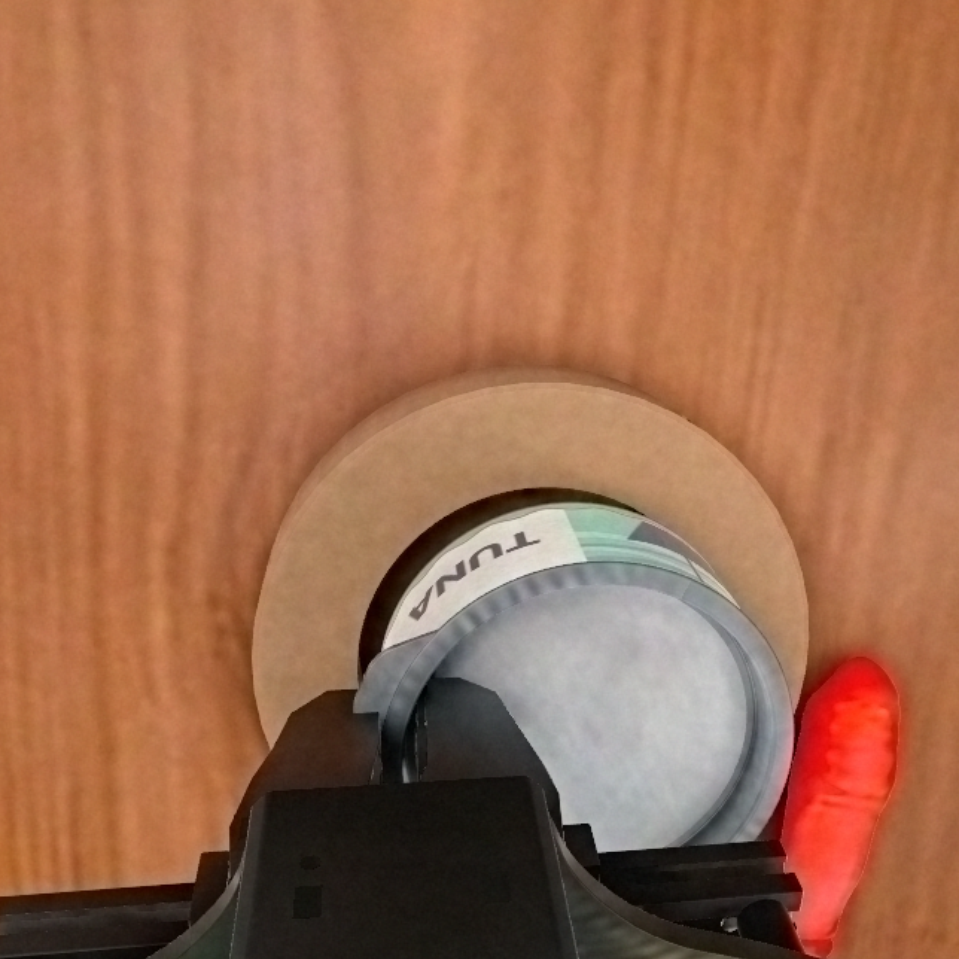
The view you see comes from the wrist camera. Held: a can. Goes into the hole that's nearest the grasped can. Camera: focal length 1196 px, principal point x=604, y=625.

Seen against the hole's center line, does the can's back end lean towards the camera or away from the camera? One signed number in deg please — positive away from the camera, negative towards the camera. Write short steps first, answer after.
If it were straight, the can would be seen about 24° from end-on
It's seen about 27° from end-on
Its back end leans 27 - 24 = 3° away from the camera, so its leading end points towards the camera
=> 3
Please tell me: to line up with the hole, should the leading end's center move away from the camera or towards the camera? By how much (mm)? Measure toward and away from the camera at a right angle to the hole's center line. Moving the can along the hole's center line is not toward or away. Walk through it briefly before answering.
Leading end at x=561, y=671, hole at x=542, y=665
Gap along the axis ≈ 9.9 mm
Pushed straight in, it lands at x=554, y=651
Its miss has a component of 8.4 px towards the camera
Scale that way ≈ 4.85 px/mm
Offset = 8.4 / 4.85 = 1.7 mm
=> Away, 1.7 mm
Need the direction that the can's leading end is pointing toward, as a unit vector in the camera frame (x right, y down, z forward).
[-0.19, -0.40, 0.90]
